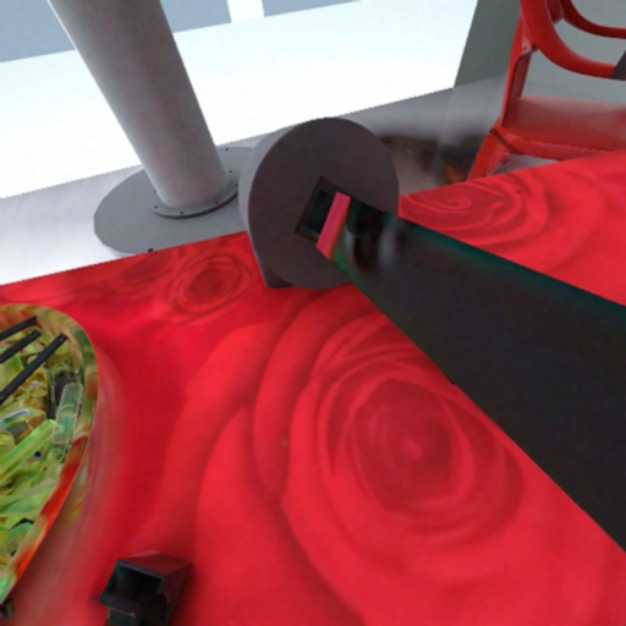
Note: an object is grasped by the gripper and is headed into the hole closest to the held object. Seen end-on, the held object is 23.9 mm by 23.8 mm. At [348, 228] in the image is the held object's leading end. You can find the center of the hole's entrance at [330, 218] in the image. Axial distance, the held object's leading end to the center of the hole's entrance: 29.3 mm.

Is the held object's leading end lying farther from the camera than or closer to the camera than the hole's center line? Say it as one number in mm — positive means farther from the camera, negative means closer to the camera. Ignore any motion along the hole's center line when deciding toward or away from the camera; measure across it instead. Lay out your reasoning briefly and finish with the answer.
Leading end at [348, 228], hole at [330, 218]
Gap along the axis ≈ 29.3 mm
Pushed straight in, it lands at [325, 215]
Its miss has a component of 5.8 px closer to the camera
Scale that way ≈ 1.67 px/mm
Offset = 5.8 / 1.67 = 3.5 mm
Final answer: -3.5
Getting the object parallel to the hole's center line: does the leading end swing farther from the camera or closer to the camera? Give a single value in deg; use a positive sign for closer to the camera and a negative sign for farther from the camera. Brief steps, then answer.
If it were straight, the object would be seen about 30° from end-on
It's seen about 31° from end-on
Its tail end leans 31 - 30 = 1° farther from the camera, so its leading end points closer to the camera
Final answer: -1
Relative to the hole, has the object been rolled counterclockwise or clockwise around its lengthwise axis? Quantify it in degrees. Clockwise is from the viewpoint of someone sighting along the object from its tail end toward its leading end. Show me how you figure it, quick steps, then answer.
Across its leading end, its midline runs from [338, 253] to [360, 201]
Matched to the hole, that would run from [335, 252] to [362, 203]
So it's rolled about 7° counterclockwise
Final answer: 7° counterclockwise
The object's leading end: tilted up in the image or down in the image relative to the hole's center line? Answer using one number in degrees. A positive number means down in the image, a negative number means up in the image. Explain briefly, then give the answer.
Leading end at [348, 228]
50 mm back along its center line: [421, 274]
If it were straight, that would be at [422, 272]
The difference has a component of 2.9 px down in the image
At about 3.62 px/mm, that's 2.9 / 3.62 = 0.8 mm
Its tail end leans asin(0.8 / 50) = 1° that way, so its leading end points up in the image
Final answer: -1
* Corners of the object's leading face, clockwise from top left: [337, 191], [380, 211], [358, 259], [315, 246]
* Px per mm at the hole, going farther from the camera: 1.7
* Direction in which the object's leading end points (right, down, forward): [-0.32, -0.53, 0.78]
